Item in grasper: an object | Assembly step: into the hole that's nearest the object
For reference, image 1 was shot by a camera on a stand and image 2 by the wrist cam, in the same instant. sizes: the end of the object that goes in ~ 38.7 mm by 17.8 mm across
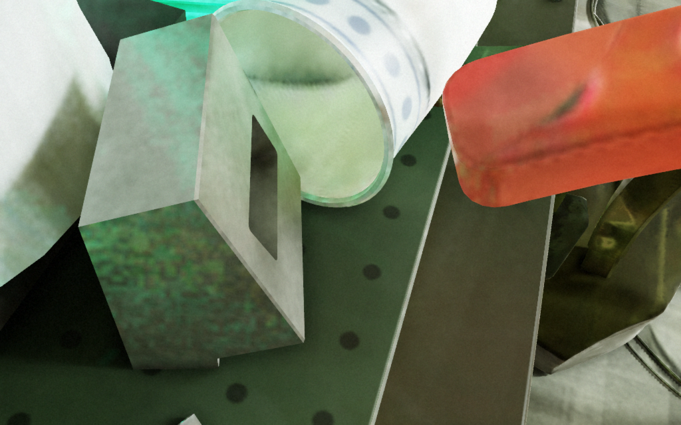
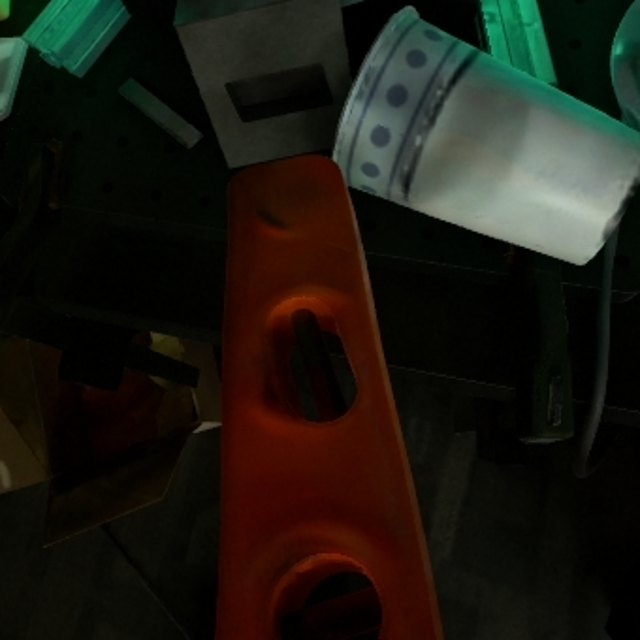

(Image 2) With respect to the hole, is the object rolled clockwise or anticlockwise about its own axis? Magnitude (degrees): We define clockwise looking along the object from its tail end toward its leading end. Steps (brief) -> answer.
Across its leading end, its midline runs from (251, 184) to (326, 169)
Matched to the hole, that would run from (251, 184) to (326, 169)
So it's rolled about 0°
Final answer: 0°
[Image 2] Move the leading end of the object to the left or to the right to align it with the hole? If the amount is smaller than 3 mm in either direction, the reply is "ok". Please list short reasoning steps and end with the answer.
Leading end at (288, 176), hole at (280, 94)
Gap along the axis ≈ 48.7 mm
Pushed straight in, it lands at (281, 94)
Its miss has a component of 1.8 px to the right
Scale that way ≈ 2.55 px/mm
Offset = 1.8 / 2.55 = 0.7 mm
Final answer: ok
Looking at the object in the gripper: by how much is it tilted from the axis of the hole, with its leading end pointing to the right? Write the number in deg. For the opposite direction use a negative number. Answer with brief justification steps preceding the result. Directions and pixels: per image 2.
Leading end at (288, 176)
50 mm back along its center line: (300, 294)
If it were straight, that would be at (298, 294)
The difference has a component of 1.5 px to the right
At about 3.54 px/mm, that's 1.5 / 3.54 = 0.4 mm
Its tail end leans asin(0.4 / 50) = 0° that way
Final answer: 0
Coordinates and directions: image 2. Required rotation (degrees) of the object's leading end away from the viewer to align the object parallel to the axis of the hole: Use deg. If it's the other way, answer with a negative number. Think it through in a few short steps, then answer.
If it were straight, the object would be seen about 41° from end-on
It's seen about 41° from end-on
Its tail end leans 41 - 41 = 0°
Final answer: 0
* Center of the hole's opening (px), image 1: (264, 186)
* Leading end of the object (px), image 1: (449, 141)
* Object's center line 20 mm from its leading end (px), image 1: (531, 122)
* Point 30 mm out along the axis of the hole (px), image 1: (376, 160)
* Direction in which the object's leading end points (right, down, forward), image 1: [-0.96, 0.22, 0.18]
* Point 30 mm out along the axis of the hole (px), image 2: (284, 142)
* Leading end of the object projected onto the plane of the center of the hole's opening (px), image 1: (264, 184)
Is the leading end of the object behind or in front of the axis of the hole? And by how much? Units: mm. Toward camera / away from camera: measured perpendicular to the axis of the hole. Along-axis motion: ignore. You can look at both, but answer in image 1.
Behind, 0.6 mm
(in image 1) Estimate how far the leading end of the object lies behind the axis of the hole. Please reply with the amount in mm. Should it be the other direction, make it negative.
0.6
